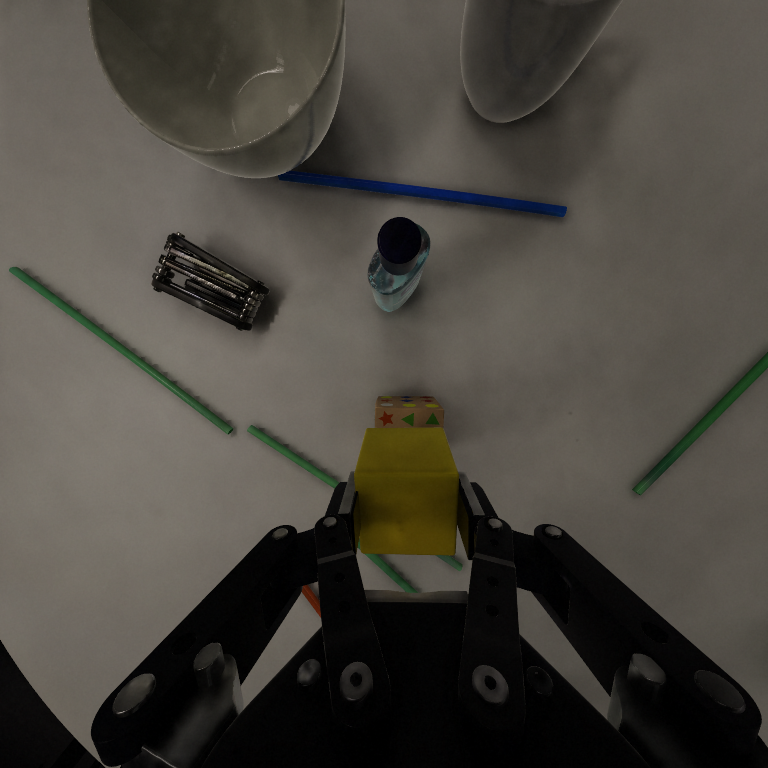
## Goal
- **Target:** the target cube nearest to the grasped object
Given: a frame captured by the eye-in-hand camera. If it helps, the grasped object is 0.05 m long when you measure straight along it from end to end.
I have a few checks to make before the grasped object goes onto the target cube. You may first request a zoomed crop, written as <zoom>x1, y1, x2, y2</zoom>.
<zoom>300, 390, 490, 580</zoom>
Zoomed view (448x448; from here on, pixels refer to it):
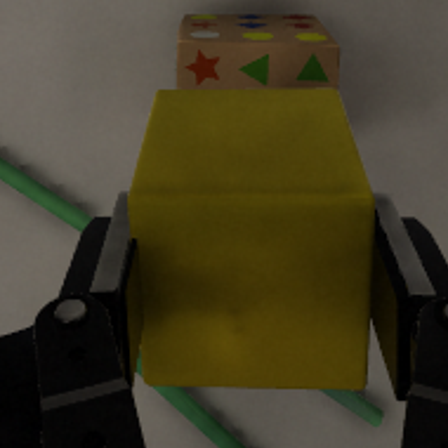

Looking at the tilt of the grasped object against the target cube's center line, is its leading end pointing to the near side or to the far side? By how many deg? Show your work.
If it were straight, the grasped object would be seen about 23° from end-on
It's seen about 33° from end-on
Its rear end leans 33 - 23 = 10° to the far side, so its leading end points to the near side
Answer: Near side, 10 degrees

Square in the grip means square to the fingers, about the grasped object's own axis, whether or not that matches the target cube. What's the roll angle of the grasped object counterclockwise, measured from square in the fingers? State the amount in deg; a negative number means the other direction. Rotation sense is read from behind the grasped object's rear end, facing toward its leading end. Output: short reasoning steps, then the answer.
Across its leading end, its midline runs from (159, 166) to (336, 166)
Square in the fingers, that would run from (159, 166) to (336, 166)
So it's rolled about 0°
Answer: 0

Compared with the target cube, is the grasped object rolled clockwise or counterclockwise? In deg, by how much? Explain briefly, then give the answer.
Across its leading end, its midline runs from (159, 166) to (336, 166)
Matched to the target cube, that would run from (159, 162) to (336, 170)
So it's rolled about 3° counterclockwise
Answer: Counterclockwise, 3 degrees

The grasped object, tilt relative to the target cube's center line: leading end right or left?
Right

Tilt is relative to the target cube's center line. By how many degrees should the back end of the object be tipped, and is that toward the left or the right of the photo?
2°, toward the right.
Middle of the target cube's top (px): (255, 122)
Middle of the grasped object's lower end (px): (247, 166)
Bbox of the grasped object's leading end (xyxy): [155, 85, 339, 240]
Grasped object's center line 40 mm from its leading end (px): (250, 267)
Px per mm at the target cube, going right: 3.0
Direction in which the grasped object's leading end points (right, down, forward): [0.05, -0.30, 0.95]
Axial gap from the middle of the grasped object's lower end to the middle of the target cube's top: 34.7 mm
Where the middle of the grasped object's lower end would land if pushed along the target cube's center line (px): (243, 124)
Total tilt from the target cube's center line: 10 degrees
